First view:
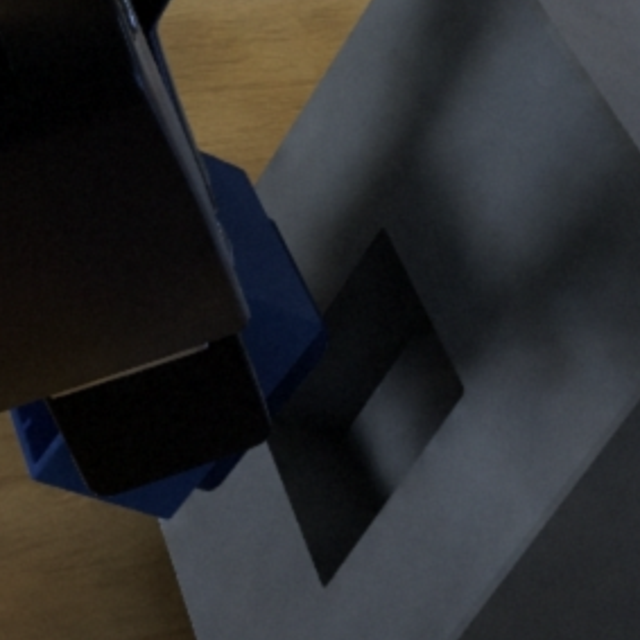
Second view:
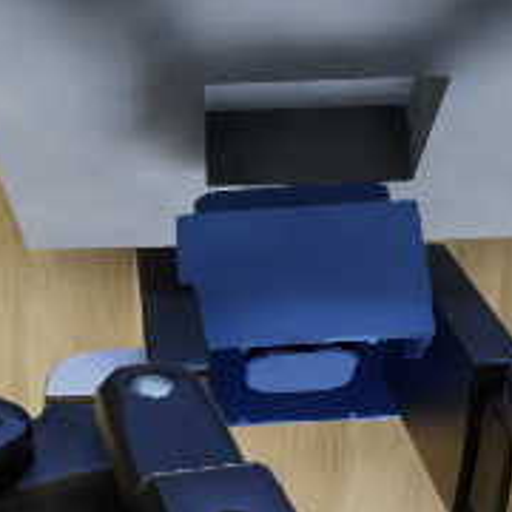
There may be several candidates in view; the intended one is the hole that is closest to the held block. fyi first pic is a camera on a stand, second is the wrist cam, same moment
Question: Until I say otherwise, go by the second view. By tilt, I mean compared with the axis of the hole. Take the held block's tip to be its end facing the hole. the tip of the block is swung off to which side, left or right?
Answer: left
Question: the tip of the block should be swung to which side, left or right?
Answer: right
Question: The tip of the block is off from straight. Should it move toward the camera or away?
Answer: toward
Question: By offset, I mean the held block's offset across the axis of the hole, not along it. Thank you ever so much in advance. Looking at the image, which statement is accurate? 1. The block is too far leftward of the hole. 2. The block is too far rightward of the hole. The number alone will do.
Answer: 1
